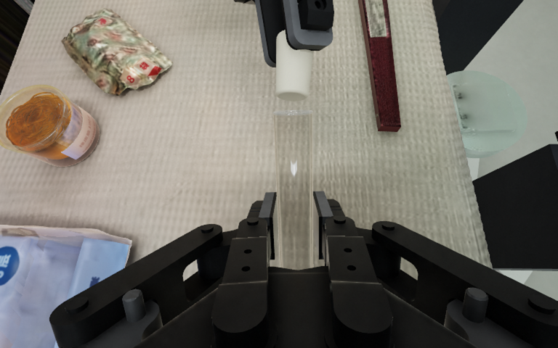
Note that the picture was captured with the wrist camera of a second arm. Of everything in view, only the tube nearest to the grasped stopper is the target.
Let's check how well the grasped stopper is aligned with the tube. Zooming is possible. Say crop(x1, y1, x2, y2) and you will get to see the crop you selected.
crop(240, 30, 340, 130)
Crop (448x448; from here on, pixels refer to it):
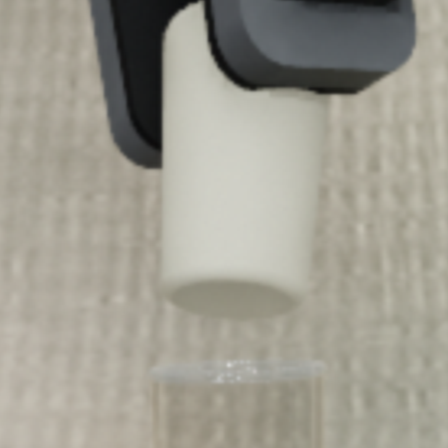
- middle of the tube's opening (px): (236, 365)
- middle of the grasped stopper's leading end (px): (232, 301)
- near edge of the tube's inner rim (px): (236, 370)
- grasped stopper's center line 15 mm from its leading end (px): (241, 168)
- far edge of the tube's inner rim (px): (236, 360)
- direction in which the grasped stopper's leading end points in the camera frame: [-0.07, 1.00, -0.03]
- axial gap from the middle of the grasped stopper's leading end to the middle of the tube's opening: 7 mm
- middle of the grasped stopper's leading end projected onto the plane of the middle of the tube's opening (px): (234, 365)
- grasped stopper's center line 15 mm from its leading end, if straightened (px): (229, 157)
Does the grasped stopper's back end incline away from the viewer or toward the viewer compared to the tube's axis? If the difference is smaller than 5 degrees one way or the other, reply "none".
away
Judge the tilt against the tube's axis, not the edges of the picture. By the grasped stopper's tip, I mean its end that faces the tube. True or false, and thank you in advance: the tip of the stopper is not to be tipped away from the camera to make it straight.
False
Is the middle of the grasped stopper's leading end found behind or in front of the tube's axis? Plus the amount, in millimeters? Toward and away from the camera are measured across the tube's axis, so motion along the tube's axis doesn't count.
Hard to tell from this view: probably between 19 mm in front and 4 mm behind. A closer look or another angle would help.
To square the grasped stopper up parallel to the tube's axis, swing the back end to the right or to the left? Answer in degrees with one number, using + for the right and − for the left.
-5
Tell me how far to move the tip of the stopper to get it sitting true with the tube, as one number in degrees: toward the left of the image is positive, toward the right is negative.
-5°
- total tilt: 19 degrees
